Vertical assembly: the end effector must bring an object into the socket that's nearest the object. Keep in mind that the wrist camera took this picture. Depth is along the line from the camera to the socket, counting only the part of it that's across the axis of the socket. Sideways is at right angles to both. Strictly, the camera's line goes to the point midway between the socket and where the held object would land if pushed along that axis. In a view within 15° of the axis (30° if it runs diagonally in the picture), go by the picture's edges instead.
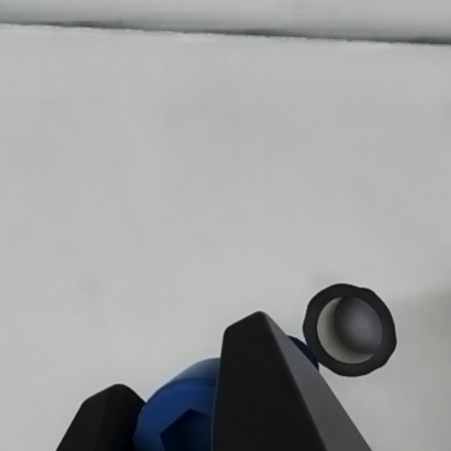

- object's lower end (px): (283, 369)
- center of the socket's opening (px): (348, 330)
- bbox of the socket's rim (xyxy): [315, 296, 382, 364]
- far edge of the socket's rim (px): (319, 345)
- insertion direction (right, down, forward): [0.40, 0.04, 0.91]
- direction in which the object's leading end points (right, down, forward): [0.37, -0.05, 0.93]
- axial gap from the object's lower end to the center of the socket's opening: 3.17 cm
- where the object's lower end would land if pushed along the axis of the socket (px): (351, 332)
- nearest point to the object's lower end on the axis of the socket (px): (280, 366)
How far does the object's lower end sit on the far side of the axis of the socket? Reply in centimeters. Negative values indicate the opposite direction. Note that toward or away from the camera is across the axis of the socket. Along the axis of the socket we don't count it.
-0.02
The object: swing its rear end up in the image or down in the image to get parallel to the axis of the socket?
up
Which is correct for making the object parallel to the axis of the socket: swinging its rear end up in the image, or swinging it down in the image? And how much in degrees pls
up, 5 degrees
